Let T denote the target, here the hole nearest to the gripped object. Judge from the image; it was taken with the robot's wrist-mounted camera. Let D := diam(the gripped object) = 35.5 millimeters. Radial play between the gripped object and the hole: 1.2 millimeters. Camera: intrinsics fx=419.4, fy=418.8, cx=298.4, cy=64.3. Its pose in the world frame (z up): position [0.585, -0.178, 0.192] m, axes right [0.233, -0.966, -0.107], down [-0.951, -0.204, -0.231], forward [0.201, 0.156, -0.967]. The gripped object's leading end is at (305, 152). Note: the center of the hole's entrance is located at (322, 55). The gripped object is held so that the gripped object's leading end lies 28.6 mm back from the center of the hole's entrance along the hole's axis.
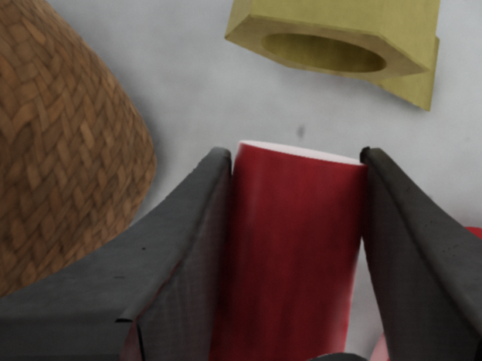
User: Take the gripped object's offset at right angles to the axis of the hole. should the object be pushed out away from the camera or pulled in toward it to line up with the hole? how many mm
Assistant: pushed out away from the camera, 7.0 mm

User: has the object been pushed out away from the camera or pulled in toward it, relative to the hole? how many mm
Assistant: pulled in toward the camera, 7.0 mm

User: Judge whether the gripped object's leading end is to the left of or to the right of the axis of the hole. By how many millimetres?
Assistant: 0.5 mm right

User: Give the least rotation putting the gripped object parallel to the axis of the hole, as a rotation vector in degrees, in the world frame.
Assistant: [0, 4, -1]

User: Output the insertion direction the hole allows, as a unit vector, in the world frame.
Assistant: [1.00, 0.04, 0.00]

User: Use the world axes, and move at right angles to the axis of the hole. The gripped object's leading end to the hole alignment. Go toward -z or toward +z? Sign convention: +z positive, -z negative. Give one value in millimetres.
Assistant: -6.9

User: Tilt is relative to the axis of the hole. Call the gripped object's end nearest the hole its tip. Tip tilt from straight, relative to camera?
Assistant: 4° toward the camera.

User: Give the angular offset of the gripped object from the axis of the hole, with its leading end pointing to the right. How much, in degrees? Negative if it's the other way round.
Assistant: -1
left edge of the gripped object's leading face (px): (239, 140)
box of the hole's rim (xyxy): [259, 33, 387, 72]
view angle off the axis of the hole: 76°
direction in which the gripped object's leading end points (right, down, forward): [0.18, -0.97, 0.14]
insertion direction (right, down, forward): [0.20, -0.96, 0.21]
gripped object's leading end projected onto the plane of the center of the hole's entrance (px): (325, 49)
